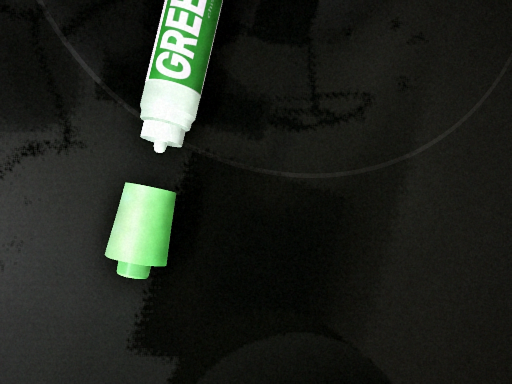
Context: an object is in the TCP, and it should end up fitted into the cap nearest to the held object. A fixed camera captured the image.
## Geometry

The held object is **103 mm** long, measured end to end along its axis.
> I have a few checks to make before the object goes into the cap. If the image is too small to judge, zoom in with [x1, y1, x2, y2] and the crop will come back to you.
[20, 10, 260, 250]
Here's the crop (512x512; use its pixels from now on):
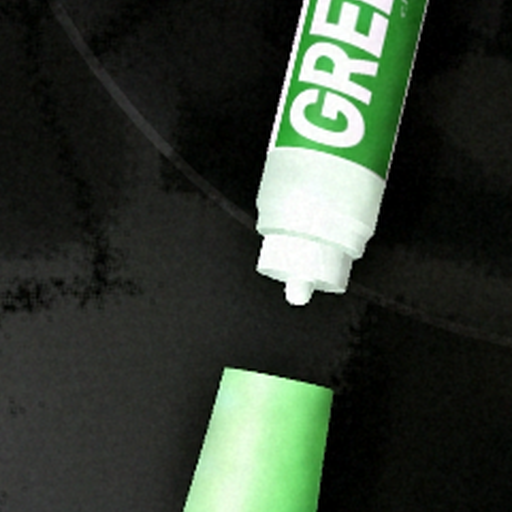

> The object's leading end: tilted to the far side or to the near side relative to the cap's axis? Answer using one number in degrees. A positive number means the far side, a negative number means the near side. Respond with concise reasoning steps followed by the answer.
Leading end at (295, 304)
30 mm back along its center line: (340, 113)
If it were straight, that would be at (336, 112)
The difference has a component of 0.5 px to the near side
At about 2.08 px/mm, that's 0.5 / 2.08 = 0.2 mm
Its tail end leans asin(0.2 / 30) = 0° that way
=> 0

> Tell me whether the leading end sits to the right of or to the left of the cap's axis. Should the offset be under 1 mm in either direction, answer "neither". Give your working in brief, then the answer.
Leading end at (295, 304), cap at (280, 379)
Gap along the axis ≈ 11.5 mm
Pushed straight in, it lands at (279, 379)
Its miss has a component of 0.2 px left
Scale that way ≈ 6.95 px/mm
Offset = 0.2 / 6.95 = 0.0 mm
=> neither

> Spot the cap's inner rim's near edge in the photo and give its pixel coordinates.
(280, 377)

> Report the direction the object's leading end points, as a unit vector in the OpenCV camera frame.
[-0.21, 0.97, -0.07]

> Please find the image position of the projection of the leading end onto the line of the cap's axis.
(296, 303)
